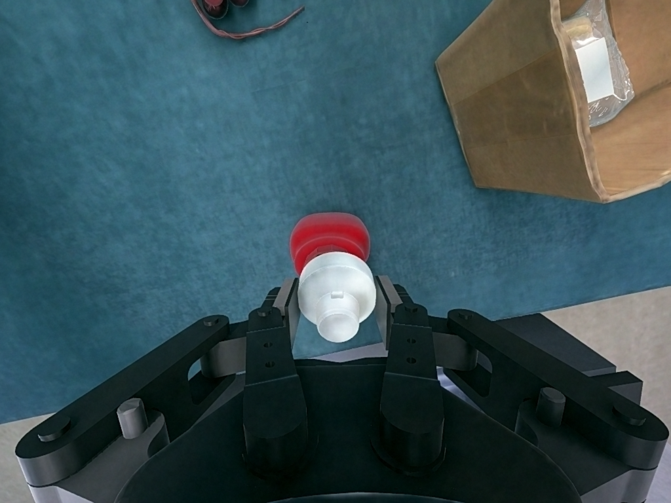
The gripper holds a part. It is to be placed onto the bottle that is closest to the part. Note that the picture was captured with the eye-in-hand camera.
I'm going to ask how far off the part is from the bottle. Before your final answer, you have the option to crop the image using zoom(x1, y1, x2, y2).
zoom(260, 200, 430, 370)
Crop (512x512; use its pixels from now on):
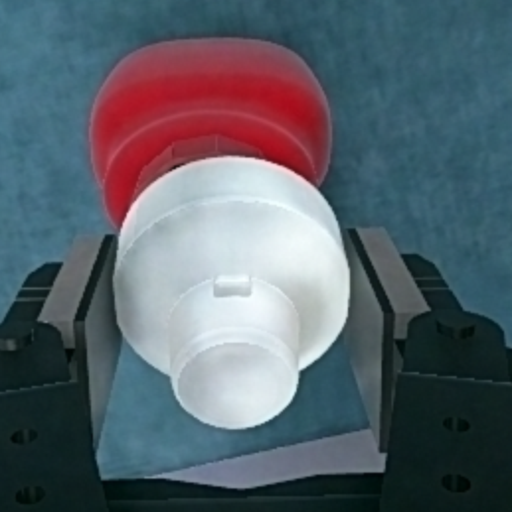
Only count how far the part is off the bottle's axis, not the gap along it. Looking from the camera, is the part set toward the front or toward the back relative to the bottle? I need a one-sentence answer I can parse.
It is set toward the front.
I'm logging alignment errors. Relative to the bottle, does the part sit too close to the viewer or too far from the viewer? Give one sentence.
It sits too close to the viewer.
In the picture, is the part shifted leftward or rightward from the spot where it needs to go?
It's shifted rightward.
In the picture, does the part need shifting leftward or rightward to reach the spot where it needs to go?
It needs shifting leftward.
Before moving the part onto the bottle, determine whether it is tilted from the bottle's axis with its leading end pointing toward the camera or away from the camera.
Toward
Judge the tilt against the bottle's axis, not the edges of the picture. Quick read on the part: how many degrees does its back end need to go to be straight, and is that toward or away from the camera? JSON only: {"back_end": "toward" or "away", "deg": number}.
{"back_end": "toward", "deg": 12}
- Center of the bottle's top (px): (210, 234)
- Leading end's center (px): (230, 251)
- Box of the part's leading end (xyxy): [119, 155, 341, 337]
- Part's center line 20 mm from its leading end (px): (232, 320)
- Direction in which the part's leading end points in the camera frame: [-0.02, -0.48, 0.88]
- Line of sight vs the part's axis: 35°
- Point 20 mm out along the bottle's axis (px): (210, 273)
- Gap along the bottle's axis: 17 mm
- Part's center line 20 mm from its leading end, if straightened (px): (232, 298)
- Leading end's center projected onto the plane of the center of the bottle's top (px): (228, 219)
